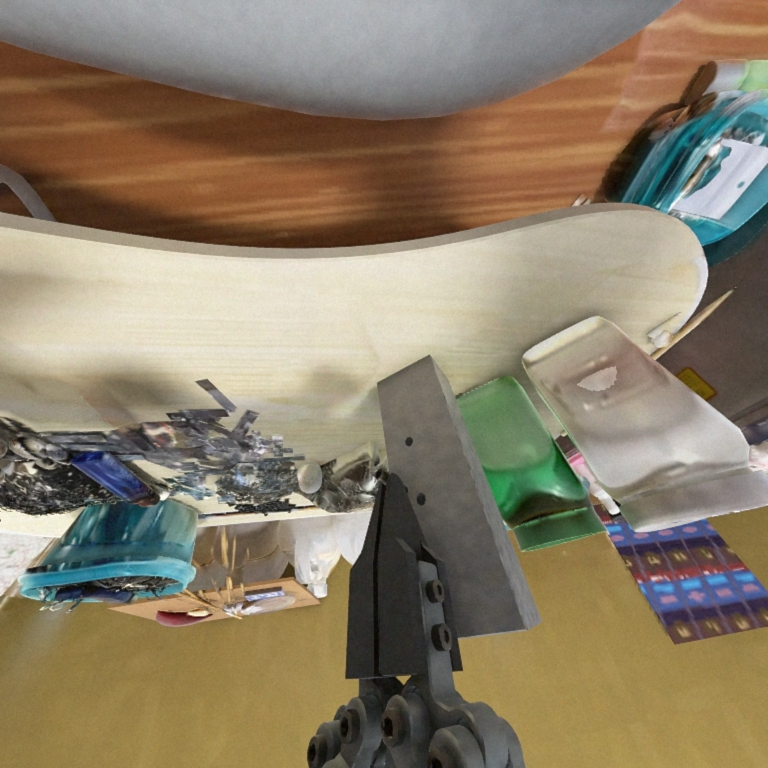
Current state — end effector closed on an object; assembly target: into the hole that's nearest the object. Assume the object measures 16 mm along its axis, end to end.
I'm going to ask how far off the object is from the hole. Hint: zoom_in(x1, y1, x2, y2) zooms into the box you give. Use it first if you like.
zoom_in(350, 420, 450, 520)
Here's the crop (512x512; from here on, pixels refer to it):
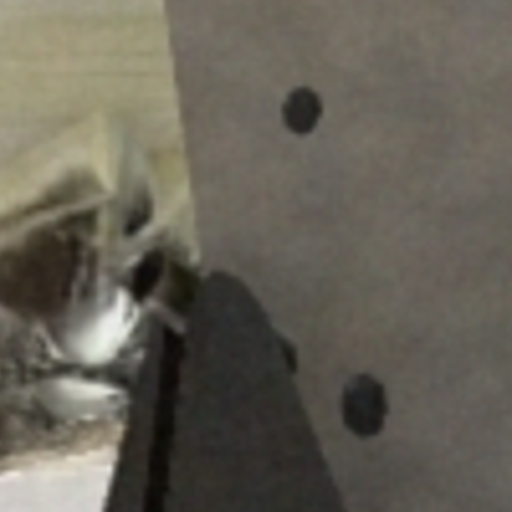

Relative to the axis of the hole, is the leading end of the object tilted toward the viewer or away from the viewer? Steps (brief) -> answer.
If it were straight, the object would be seen about 32° from end-on
It's seen about 52° from end-on
Its rear end leans 52 - 32 = 20° away from the viewer, so its leading end points toward the viewer
Final answer: Toward

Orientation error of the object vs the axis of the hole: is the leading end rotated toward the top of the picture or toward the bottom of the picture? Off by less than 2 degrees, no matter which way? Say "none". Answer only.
Down

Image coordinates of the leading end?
(280, 363)

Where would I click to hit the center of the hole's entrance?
(363, 405)

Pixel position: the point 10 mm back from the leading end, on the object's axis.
(200, 310)

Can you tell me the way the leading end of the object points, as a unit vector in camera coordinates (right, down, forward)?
[0.71, 0.60, 0.37]

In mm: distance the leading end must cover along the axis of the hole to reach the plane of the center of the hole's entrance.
16.6 mm

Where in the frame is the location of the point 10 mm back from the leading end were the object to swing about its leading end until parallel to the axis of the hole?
(221, 334)
